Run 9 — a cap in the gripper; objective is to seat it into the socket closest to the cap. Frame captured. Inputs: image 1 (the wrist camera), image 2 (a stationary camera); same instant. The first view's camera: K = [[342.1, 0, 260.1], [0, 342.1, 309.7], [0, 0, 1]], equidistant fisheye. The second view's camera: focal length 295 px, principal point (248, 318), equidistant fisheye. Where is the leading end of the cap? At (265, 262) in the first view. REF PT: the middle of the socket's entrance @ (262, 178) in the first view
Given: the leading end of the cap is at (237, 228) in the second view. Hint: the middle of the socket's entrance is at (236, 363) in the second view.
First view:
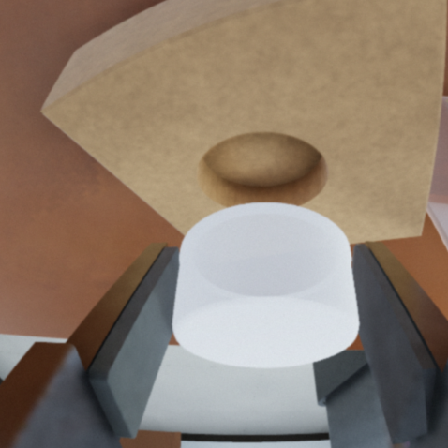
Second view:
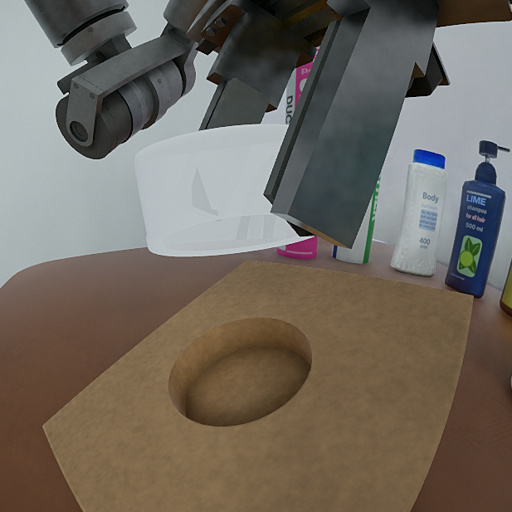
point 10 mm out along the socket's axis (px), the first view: (263, 204)
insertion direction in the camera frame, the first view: [-0.01, -0.96, 0.28]
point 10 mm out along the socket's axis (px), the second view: (225, 335)
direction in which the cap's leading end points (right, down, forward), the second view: [0.11, 0.87, 0.48]
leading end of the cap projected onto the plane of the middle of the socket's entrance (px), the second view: (271, 342)
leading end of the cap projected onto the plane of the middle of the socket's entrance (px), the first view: (263, 154)
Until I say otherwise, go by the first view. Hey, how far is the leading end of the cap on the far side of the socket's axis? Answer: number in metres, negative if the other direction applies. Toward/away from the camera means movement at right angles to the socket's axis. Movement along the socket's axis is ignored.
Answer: -0.0115
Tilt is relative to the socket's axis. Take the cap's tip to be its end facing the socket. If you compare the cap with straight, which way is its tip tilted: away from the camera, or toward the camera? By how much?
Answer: Away from the camera, 11 degrees
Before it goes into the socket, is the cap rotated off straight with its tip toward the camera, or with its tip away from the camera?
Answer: It's rotated with its tip away from the camera.
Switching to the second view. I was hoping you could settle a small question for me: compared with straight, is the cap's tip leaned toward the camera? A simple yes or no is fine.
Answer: Yes
